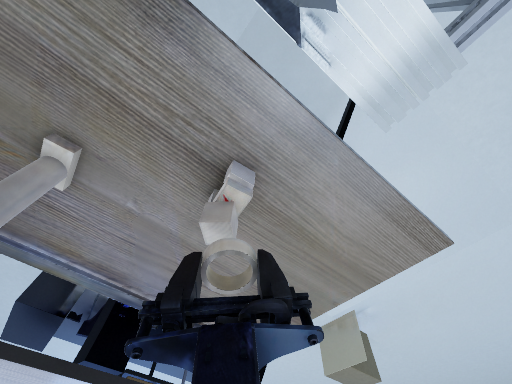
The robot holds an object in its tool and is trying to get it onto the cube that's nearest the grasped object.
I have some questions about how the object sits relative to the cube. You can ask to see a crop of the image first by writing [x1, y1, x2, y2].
[160, 180, 290, 310]
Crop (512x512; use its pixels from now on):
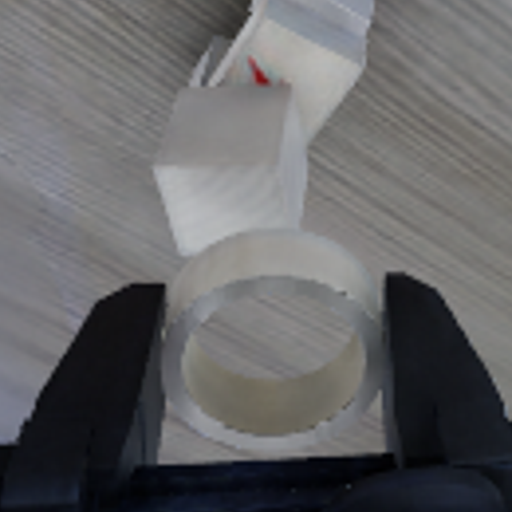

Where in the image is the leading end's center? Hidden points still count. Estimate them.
(274, 314)

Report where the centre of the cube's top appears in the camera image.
(226, 212)

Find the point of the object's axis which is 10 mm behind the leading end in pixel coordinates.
(274, 348)

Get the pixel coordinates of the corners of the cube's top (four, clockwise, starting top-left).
(151, 168), (279, 163), (296, 253), (177, 257)

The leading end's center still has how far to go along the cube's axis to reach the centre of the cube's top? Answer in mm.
38 mm

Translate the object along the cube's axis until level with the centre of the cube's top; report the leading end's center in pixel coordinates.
(296, 185)

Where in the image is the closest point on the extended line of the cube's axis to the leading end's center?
(194, 341)

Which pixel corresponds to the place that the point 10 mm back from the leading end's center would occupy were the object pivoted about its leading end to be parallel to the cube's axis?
(267, 356)

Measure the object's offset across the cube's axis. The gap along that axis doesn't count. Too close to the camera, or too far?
Too close.

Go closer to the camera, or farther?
Farther.

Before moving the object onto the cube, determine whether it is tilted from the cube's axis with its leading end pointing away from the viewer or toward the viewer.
Away

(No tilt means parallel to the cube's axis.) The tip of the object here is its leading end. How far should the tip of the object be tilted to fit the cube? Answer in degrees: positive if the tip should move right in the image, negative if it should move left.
+5°

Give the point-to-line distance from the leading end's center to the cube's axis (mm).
19
